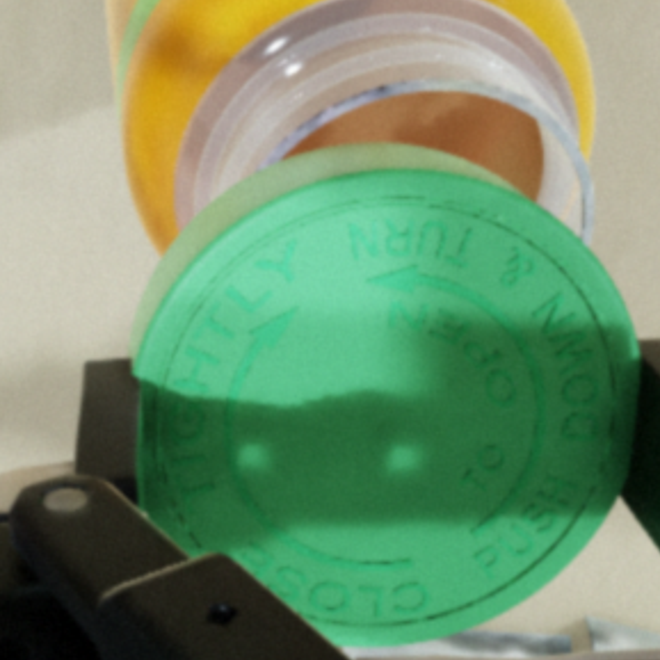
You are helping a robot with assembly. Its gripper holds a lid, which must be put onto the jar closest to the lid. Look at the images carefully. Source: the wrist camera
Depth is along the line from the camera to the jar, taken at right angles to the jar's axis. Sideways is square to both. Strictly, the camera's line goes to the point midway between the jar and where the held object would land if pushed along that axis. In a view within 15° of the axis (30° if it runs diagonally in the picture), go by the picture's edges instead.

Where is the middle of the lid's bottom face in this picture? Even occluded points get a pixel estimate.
[361, 377]
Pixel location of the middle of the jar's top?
[408, 254]
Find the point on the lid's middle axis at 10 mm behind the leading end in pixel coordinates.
[373, 402]
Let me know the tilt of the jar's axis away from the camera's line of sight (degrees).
37.9
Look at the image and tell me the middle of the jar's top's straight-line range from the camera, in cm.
19.6 cm
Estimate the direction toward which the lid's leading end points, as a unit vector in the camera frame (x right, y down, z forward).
[-0.02, -0.32, 0.95]
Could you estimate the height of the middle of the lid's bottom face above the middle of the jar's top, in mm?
25.4
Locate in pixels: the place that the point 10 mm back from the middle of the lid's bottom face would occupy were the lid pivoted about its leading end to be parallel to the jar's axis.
[375, 423]
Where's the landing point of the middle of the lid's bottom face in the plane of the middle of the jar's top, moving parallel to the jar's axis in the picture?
[329, 278]
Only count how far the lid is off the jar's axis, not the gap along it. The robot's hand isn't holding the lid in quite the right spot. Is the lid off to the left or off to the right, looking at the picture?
It's off to the left.
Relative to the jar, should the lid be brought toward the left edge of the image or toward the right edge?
It should be brought toward the right edge.
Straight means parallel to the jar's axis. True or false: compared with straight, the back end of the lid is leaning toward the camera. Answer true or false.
true
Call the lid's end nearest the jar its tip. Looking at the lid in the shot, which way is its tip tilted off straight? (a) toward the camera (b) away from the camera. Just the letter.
b
